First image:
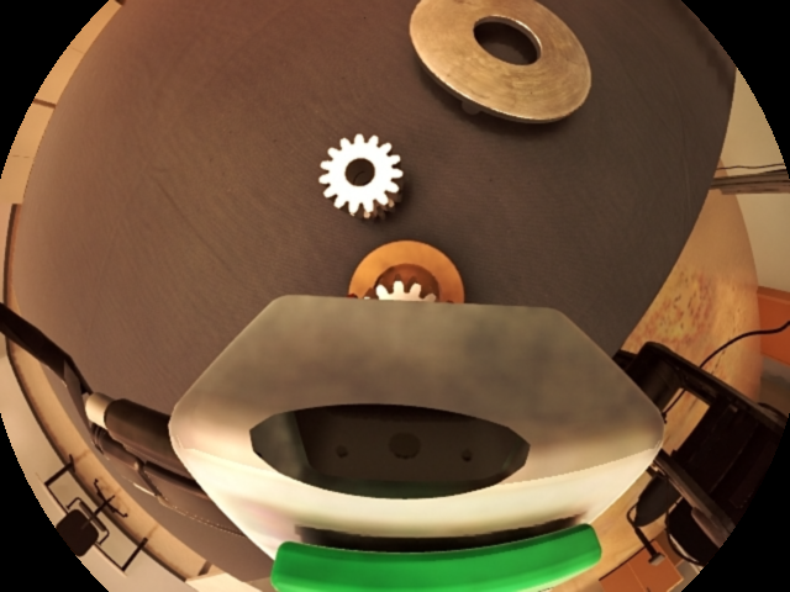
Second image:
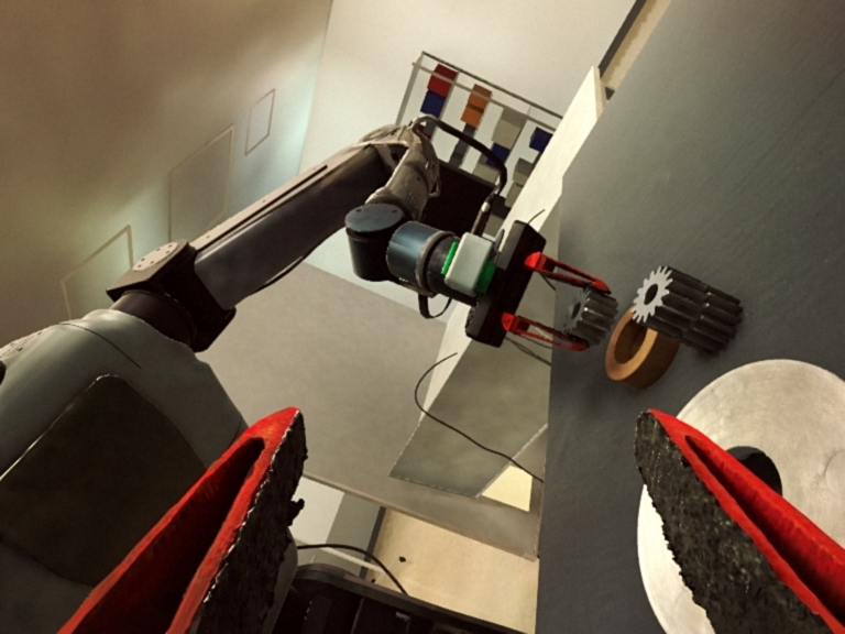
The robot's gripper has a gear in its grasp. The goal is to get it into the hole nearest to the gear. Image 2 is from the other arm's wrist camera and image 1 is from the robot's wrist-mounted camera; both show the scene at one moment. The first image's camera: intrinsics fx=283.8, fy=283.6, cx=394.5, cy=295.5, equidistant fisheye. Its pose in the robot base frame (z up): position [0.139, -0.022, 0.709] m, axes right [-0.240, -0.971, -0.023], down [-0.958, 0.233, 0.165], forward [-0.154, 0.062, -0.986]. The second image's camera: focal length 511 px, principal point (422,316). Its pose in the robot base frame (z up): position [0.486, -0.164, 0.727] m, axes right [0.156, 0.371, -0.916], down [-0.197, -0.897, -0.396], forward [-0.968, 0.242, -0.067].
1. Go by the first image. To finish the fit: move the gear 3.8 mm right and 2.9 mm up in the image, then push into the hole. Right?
Yes. It's already straight, so go ahead.
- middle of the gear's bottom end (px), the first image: (400,313)
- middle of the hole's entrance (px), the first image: (406,299)
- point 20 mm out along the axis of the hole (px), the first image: (407,306)
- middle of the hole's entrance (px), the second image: (630,338)
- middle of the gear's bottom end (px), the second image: (604,322)
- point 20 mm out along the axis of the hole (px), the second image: (608,329)
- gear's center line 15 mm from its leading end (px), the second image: (587,315)
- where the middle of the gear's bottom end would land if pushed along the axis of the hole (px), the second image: (630,334)
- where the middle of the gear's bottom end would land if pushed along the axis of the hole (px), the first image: (400,304)

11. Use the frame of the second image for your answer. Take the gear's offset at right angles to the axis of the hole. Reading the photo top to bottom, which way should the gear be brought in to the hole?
Toward the bottom

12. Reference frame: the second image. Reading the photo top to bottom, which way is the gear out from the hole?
Toward the top

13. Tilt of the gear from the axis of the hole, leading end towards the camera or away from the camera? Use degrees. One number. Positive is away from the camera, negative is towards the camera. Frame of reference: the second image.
-1.1

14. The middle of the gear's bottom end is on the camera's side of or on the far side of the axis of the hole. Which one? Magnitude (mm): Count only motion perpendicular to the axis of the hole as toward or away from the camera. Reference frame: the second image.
3.4 mm to the far side

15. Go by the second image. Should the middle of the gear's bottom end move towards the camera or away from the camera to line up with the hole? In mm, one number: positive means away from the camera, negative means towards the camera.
-3.4
